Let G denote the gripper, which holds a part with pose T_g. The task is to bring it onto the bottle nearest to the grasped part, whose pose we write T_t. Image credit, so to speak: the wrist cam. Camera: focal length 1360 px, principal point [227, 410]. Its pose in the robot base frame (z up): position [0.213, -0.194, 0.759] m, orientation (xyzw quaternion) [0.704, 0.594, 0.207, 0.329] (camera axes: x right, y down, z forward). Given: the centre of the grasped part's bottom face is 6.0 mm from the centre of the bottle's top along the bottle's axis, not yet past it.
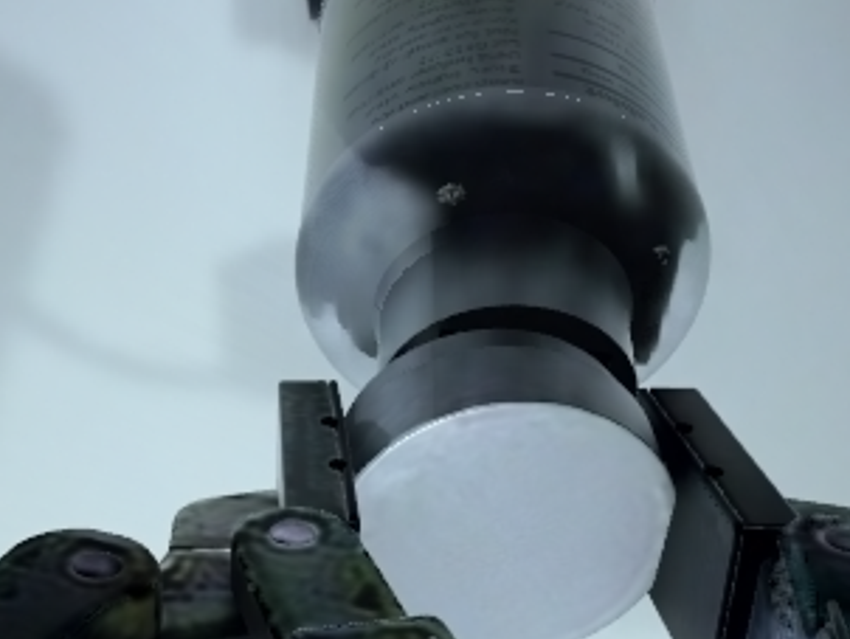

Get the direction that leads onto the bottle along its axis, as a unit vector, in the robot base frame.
[0.00, 0.00, -1.00]
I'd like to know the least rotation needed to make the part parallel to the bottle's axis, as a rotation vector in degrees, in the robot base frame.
[7, 8, 0]
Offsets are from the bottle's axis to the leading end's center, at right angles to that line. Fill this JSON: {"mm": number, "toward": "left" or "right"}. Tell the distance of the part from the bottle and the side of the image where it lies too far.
{"mm": 3.0, "toward": "left"}
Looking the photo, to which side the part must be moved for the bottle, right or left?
Right
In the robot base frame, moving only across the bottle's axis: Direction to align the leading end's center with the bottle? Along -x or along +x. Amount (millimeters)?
-x, 2.6 mm
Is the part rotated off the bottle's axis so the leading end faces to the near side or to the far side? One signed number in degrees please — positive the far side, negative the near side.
8
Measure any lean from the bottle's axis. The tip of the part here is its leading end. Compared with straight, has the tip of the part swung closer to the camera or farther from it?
farther
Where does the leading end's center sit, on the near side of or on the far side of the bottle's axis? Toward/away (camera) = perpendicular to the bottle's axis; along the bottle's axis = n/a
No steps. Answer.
Far side
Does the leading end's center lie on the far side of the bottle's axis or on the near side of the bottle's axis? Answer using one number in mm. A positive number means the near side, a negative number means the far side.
-2.7
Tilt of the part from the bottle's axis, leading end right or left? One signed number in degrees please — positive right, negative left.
-6
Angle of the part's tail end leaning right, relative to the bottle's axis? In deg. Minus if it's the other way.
6
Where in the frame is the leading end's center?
[483, 452]
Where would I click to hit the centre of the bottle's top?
[505, 402]
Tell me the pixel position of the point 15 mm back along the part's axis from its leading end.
[501, 532]
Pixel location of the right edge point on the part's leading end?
[633, 435]
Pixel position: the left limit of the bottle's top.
[376, 408]
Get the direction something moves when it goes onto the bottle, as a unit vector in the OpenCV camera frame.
[0.10, -0.71, 0.70]
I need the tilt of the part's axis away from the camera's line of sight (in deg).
39°
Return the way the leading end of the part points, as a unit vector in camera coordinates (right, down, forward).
[0.01, -0.59, 0.81]
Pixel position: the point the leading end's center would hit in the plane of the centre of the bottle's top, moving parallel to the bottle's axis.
[481, 418]
